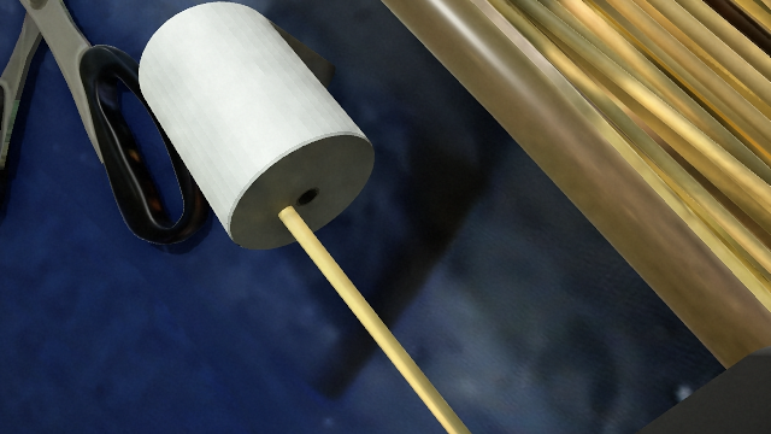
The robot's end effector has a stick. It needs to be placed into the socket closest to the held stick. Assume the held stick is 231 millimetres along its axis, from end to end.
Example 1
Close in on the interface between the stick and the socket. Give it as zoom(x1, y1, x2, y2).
zoom(210, 140, 360, 290)
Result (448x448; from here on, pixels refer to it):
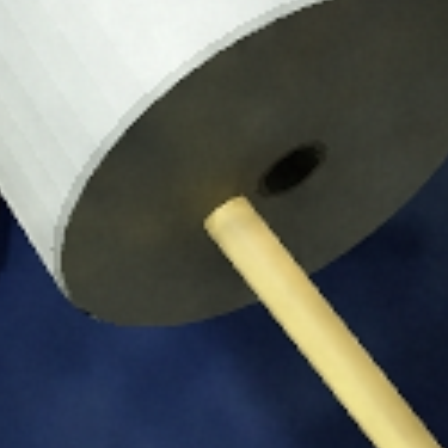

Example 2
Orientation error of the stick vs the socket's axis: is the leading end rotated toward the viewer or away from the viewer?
toward

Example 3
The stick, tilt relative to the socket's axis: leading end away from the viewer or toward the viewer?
toward

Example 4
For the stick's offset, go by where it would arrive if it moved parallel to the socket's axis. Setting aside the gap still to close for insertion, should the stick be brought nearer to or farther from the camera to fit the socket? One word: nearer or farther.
farther

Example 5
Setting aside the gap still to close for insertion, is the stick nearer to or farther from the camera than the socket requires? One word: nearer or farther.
nearer

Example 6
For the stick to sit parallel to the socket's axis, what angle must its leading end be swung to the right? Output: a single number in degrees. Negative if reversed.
3.7

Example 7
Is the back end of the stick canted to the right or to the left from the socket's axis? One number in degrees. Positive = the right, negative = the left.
3.7

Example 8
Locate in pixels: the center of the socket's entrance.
[292, 170]

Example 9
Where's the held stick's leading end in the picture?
[223, 211]

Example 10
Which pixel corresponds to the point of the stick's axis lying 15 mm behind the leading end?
[344, 360]

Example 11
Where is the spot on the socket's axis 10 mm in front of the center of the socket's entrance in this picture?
[359, 261]

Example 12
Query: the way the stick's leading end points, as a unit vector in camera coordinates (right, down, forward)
[-0.64, -0.77, 0.07]

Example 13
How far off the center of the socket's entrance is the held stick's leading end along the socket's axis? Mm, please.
1.4 mm

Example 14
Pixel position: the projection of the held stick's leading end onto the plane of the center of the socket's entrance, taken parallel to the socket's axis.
[214, 198]
